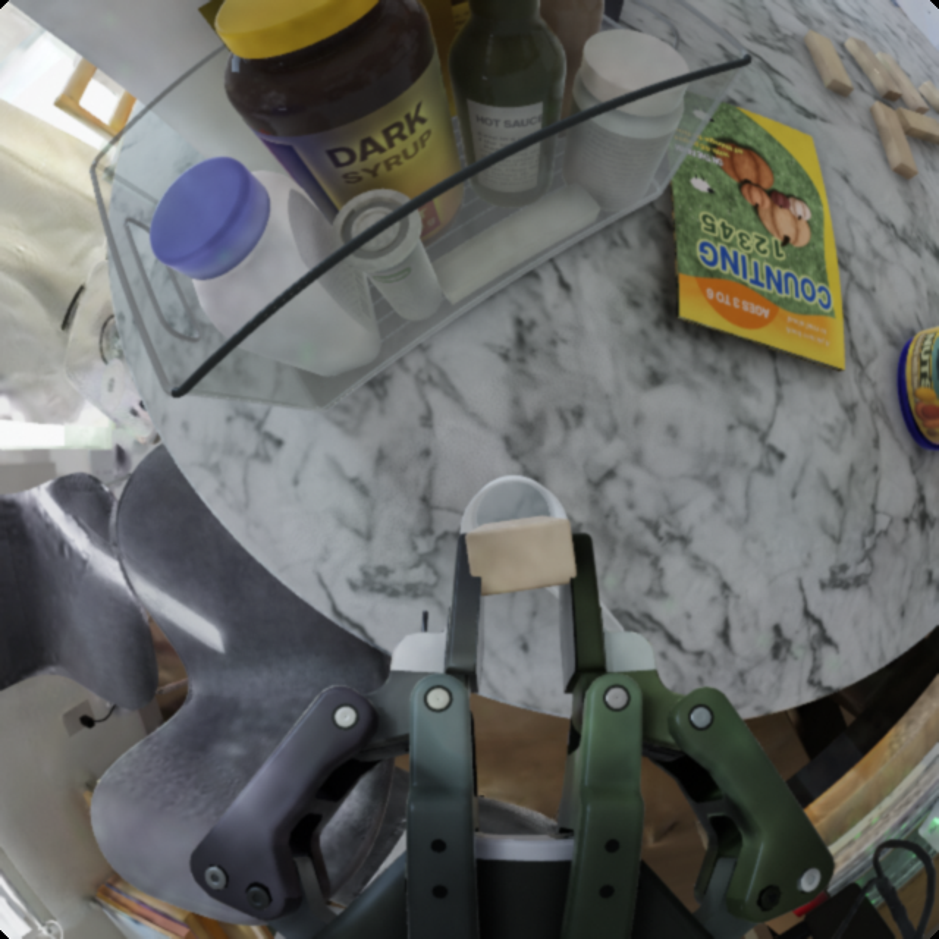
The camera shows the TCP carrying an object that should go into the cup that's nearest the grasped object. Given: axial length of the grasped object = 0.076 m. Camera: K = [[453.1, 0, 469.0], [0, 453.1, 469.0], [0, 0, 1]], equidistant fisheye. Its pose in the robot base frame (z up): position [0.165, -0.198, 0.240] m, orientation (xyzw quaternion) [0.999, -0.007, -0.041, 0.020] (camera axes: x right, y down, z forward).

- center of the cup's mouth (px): (514, 533)
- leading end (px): (515, 538)
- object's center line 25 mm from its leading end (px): (517, 543)
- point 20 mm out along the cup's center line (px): (515, 542)
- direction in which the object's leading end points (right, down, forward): [0.08, 0.09, 0.99]
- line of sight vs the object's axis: 3.7°

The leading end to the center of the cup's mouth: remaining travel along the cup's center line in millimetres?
Unclear when looking along the axis: about 7 to 28 mm. A side view would help.
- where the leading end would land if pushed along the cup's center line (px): (515, 532)

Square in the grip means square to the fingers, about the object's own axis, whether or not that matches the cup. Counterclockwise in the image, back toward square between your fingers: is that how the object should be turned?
No

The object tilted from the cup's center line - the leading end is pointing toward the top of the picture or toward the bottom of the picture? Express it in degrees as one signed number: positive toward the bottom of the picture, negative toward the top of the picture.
7.6

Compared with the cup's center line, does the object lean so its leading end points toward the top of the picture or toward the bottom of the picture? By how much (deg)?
7.6° down

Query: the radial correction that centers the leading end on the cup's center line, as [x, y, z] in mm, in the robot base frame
[-0.2, -0.4, 0.0]

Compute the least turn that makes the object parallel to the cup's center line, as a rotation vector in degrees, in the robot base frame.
[8, 0, 0]

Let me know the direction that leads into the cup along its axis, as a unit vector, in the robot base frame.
[0.00, 0.00, -1.00]
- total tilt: 7.6°
